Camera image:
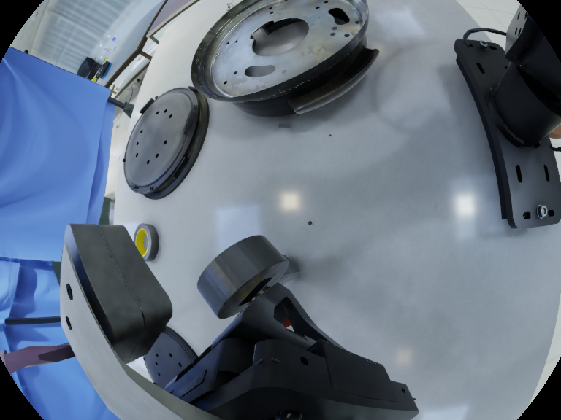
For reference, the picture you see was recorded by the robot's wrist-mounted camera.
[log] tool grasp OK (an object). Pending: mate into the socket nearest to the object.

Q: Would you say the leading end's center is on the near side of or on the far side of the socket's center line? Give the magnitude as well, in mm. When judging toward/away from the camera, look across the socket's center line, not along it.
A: Unclear from this view: somewhere between 0.0 mm and 14.0 mm to the far side. I'd look again from closer, or from another side.
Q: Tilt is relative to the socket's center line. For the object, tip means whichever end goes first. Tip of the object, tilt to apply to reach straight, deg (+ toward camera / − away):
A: -5.1°
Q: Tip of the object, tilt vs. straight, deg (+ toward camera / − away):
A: 5.1°
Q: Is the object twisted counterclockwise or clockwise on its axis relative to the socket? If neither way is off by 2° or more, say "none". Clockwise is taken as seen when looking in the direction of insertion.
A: clockwise
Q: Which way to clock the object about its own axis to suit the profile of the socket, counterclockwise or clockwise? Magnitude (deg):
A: counterclockwise, 9.2°
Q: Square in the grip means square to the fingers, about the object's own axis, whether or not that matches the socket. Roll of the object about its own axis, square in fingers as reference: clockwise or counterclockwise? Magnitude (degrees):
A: clockwise, 9.6°
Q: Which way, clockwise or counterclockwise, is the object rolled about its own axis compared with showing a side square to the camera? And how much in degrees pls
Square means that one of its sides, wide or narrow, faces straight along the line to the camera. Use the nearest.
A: counterclockwise, 22.0°
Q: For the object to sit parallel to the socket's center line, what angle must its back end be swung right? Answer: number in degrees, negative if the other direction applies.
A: -3.5
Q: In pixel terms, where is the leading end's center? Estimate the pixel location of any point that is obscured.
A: x=256, y=294
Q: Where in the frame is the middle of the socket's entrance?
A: x=255, y=291
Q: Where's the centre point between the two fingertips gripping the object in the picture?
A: x=267, y=304
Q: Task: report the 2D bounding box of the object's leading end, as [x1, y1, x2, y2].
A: [247, 284, 266, 304]
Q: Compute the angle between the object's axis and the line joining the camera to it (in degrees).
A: 83.7°
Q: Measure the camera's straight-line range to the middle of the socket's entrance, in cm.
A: 15.2 cm
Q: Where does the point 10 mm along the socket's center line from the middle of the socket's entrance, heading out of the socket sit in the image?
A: x=264, y=302
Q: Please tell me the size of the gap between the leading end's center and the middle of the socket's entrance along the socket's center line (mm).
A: 1.3 mm
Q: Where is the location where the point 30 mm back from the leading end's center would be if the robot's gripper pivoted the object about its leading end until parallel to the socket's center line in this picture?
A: x=285, y=326
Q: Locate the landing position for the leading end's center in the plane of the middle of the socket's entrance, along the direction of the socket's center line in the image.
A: x=255, y=293
